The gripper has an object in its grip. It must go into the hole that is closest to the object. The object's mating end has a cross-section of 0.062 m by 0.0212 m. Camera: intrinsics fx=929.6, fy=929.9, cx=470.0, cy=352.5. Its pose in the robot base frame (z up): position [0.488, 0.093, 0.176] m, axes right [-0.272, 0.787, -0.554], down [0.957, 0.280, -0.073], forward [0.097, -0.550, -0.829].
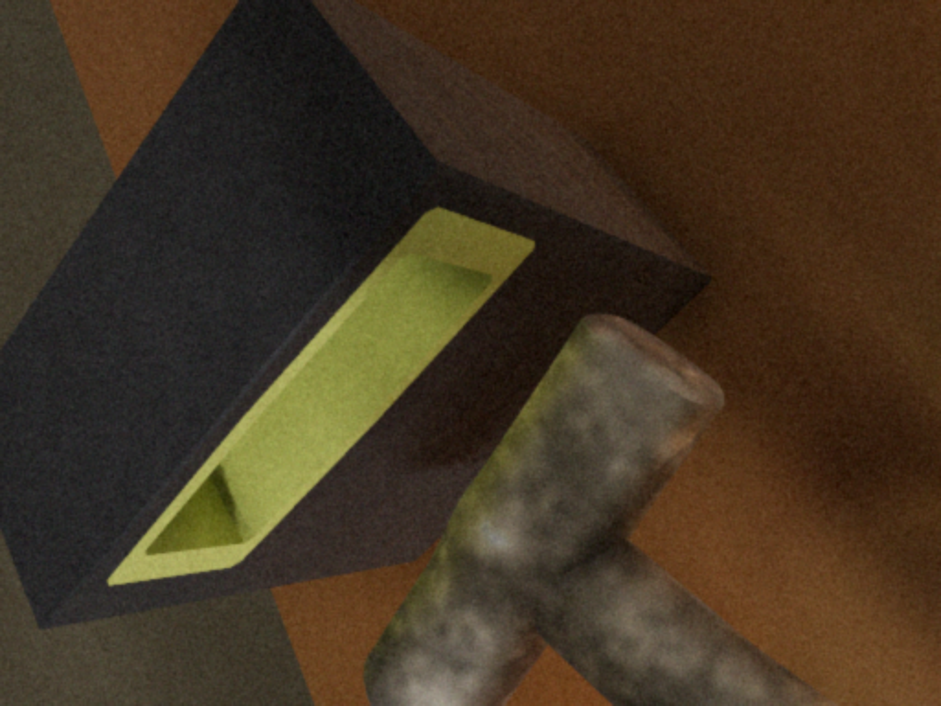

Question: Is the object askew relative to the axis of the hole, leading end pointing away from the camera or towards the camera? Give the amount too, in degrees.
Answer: Away, 2°

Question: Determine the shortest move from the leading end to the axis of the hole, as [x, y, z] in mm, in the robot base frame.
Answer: [8.7, -5.3, 9.5]

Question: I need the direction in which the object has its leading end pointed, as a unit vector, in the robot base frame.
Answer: [-0.32, -0.94, 0.10]

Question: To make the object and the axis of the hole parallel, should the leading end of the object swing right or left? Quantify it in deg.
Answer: Right, 14°

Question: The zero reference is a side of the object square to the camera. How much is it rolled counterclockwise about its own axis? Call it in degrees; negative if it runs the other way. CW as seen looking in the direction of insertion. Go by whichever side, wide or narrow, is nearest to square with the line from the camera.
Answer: 24

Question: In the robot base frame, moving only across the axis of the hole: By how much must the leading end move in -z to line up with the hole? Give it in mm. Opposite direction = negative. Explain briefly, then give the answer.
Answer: Move right ≈ -13.7 mm, along [-0.72, 0.44, -0.53]
Move away from the camera ≈ -2.7 mm, along [0.45, -0.28, -0.85]
z: -13.7 × -0.53 + -2.7 × -0.85 = 9.6 mm
Answer: -9.6

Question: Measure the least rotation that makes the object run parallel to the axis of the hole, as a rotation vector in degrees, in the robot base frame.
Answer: [5, -3, -13]

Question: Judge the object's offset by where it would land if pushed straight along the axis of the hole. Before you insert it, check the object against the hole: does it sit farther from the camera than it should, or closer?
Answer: Farther

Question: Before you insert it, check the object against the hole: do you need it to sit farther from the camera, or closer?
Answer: Closer

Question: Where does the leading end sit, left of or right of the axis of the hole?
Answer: Right

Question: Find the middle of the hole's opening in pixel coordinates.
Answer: (315, 419)

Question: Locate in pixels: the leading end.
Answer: (475, 490)

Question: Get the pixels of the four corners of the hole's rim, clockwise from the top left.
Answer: (402, 250), (499, 277), (251, 542), (137, 556)

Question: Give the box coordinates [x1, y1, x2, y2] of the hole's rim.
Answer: [137, 250, 499, 556]

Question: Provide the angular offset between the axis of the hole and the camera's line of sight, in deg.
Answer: 63°

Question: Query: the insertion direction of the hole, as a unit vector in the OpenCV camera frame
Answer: [-0.53, -0.74, 0.42]

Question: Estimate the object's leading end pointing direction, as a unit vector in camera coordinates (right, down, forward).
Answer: [-0.71, -0.58, 0.40]

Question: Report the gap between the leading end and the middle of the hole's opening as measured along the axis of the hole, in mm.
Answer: 21.4 mm

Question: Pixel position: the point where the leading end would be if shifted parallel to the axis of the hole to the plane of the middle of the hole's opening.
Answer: (399, 376)

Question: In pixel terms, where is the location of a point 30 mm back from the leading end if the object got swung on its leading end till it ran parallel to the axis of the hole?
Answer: (600, 680)

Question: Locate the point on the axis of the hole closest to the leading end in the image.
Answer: (388, 540)
